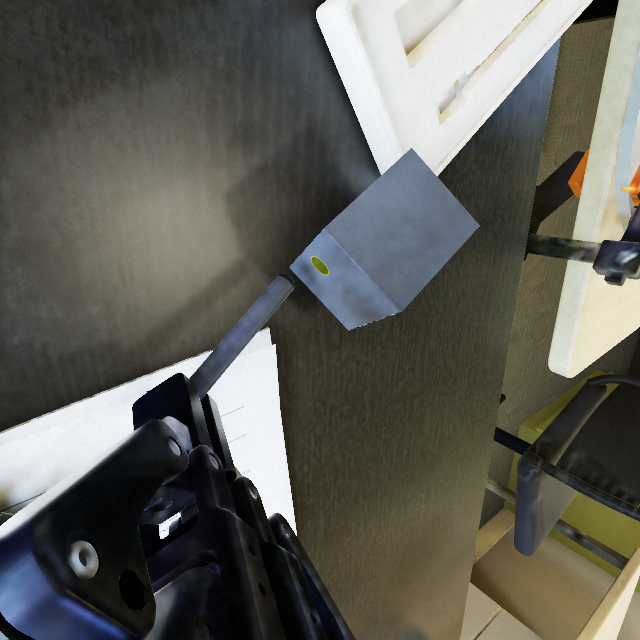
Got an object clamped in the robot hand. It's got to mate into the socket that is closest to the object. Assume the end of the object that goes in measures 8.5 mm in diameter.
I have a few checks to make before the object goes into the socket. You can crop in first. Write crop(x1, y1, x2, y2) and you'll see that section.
crop(220, 220, 340, 340)
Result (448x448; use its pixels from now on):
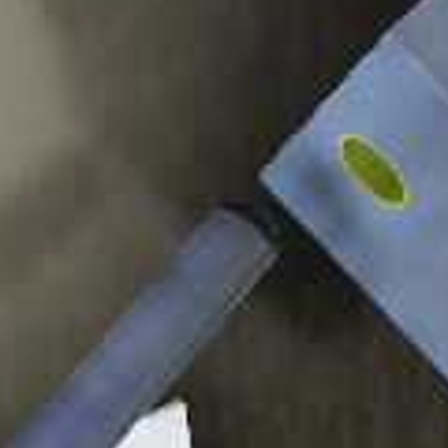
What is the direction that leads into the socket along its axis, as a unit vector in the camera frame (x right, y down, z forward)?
[0.67, -0.68, 0.32]
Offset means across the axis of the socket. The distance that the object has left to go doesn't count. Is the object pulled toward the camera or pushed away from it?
pushed
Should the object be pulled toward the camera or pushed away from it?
pulled
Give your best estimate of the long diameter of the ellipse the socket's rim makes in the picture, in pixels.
85 px
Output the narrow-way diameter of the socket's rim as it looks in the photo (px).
34 px
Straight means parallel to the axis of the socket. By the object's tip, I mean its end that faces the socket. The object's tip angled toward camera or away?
away
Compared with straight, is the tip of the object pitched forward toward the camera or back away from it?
The tip is pitched back away from the camera.
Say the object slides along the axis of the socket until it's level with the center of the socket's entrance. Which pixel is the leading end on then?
(326, 152)
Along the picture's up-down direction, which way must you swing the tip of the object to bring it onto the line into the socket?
Downward
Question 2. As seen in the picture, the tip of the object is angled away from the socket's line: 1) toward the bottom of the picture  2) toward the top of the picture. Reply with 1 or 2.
2
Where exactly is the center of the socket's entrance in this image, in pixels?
(372, 171)
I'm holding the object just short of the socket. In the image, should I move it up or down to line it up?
down
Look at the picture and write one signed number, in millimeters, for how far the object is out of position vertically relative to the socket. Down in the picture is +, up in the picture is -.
-5 mm
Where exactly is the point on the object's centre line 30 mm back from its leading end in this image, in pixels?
(92, 413)
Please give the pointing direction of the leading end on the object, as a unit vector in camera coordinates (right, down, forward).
[0.56, -0.73, 0.39]
